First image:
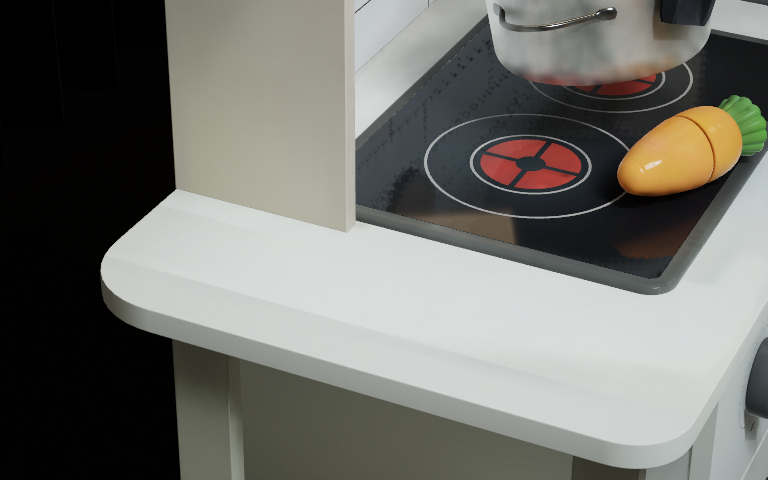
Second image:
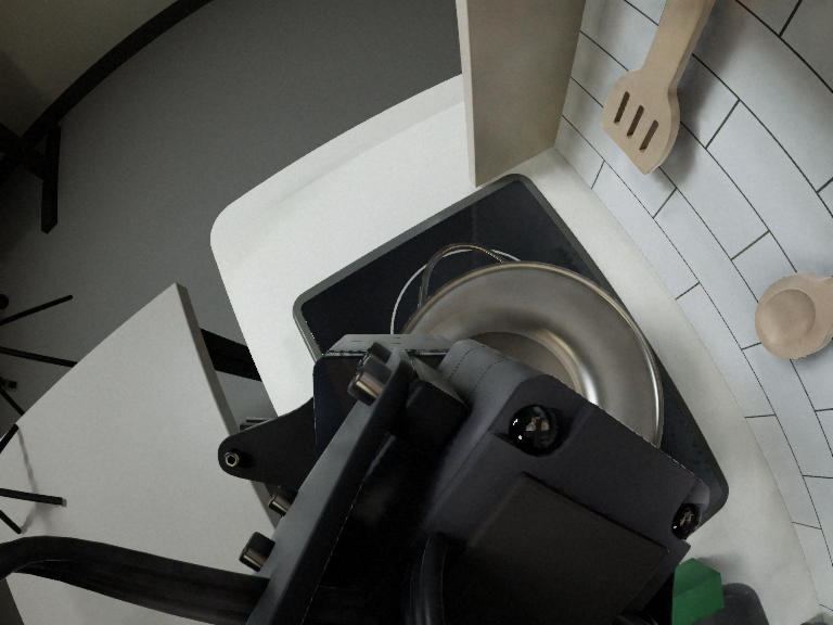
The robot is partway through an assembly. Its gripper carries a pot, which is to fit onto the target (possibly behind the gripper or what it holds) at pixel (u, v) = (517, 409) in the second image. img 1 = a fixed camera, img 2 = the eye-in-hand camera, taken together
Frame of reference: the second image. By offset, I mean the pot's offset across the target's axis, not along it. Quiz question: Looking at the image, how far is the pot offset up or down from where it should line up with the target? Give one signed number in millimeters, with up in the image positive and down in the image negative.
-3.7 mm
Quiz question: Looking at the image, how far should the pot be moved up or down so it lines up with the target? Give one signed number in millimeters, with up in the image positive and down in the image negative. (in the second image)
+3.7 mm
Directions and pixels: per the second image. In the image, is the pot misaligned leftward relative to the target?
Yes
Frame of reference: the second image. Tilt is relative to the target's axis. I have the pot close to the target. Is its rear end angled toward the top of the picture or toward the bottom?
Top
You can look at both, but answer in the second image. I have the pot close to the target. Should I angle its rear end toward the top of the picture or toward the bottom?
Bottom
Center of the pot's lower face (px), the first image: (604, 56)
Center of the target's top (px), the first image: (579, 118)
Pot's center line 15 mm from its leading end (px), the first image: (601, 28)
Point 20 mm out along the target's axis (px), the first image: (581, 84)
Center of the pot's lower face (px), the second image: (502, 414)
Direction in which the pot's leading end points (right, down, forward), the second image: [-0.08, 0.29, 0.95]
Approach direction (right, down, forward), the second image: [0.14, 0.26, 0.96]
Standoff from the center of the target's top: 40.3 mm
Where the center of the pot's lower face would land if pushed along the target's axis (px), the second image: (498, 415)
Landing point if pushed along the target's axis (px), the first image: (599, 125)
